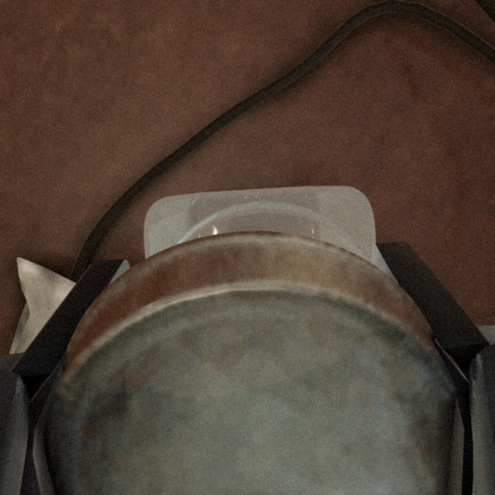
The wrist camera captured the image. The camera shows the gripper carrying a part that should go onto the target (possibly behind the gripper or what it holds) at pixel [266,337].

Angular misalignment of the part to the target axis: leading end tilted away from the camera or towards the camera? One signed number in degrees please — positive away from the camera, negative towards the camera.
-20
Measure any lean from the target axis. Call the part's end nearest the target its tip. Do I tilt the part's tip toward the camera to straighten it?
No.
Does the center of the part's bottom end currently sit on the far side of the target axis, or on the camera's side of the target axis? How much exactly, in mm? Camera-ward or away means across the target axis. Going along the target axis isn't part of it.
4 mm to the far side
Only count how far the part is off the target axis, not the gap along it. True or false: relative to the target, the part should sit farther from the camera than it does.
False
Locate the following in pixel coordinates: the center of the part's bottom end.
[252, 401]
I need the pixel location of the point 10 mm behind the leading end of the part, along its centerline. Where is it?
[253, 465]
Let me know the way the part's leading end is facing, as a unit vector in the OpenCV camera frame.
[-0.01, -0.43, 0.90]
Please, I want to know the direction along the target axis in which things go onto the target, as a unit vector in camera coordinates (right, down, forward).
[0.02, -0.10, 0.99]
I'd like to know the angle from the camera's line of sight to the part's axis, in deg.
40
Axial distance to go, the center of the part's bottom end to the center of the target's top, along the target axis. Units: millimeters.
Hard to tell from nearly end-on: probably 6 to 17 mm. A look from the side would help.
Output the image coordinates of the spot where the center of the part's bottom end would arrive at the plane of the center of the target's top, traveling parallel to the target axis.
[253, 364]
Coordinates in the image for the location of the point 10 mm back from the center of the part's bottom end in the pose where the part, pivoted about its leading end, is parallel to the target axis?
[250, 436]
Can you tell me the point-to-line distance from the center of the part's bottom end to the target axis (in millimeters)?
4
